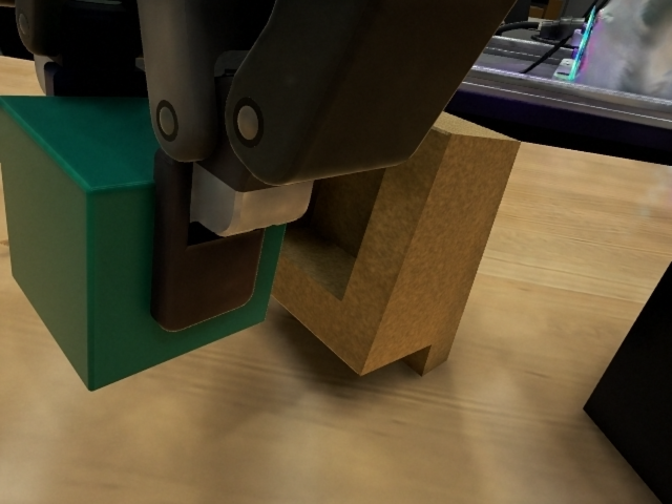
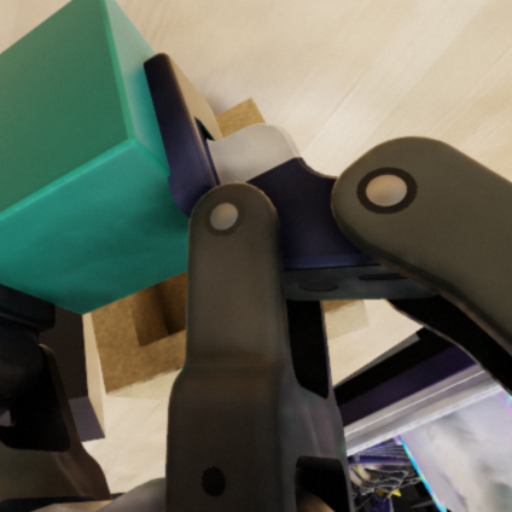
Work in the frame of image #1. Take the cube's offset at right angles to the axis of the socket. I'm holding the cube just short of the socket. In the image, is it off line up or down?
down

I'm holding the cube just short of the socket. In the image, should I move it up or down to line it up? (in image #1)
up

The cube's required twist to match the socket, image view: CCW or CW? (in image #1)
CCW

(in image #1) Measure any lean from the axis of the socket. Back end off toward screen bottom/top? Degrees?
Toward screen bottom, 6°

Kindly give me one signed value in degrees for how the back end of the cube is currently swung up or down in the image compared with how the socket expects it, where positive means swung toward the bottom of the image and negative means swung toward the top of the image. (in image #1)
+6°

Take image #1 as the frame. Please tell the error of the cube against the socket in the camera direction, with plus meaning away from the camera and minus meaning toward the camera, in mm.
+0.7 mm

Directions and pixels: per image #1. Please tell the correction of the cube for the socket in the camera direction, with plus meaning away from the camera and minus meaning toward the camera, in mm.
-0.7 mm

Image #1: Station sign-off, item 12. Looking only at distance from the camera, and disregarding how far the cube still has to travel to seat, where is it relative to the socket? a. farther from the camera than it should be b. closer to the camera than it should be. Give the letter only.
a
